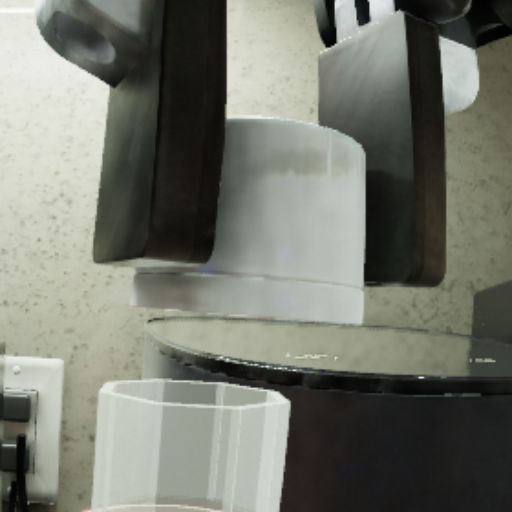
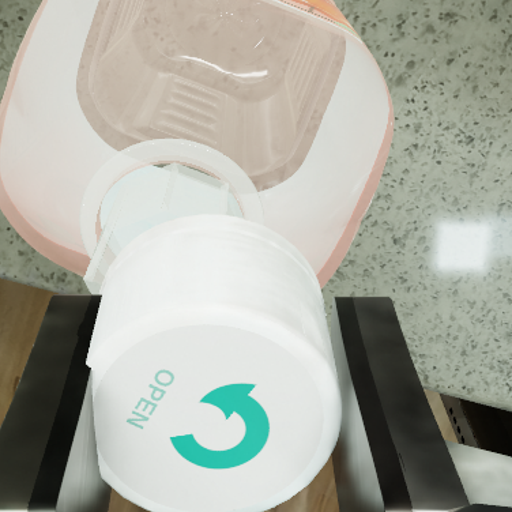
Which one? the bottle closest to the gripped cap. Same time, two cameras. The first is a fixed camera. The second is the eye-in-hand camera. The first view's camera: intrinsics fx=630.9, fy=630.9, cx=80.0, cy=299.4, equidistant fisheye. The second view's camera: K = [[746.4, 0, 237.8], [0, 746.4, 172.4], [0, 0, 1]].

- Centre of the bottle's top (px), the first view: [194, 392]
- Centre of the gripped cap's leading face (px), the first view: [246, 316]
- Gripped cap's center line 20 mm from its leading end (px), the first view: [255, 167]
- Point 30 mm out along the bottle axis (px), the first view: [205, 159]
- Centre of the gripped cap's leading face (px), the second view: [211, 312]
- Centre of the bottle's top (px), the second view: [167, 279]
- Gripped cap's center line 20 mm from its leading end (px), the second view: [206, 405]
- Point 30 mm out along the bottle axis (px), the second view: [141, 404]
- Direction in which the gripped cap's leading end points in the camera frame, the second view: [-0.01, -0.35, 0.94]
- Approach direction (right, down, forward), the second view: [0.01, -0.34, 0.94]
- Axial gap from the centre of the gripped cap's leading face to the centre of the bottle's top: 10 mm
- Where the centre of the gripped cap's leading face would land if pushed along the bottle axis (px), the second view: [214, 278]
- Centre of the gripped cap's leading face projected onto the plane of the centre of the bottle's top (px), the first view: [241, 391]
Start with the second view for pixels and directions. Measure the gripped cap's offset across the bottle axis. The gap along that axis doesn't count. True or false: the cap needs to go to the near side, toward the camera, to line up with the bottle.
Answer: False
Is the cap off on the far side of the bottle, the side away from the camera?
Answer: No
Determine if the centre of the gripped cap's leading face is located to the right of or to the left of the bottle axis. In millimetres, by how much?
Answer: Right, 7 mm
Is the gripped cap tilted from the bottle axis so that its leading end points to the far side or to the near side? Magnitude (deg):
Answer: 0°
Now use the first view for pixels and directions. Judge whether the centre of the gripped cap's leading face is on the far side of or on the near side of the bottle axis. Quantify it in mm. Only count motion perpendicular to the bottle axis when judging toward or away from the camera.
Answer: Far side, 3 mm
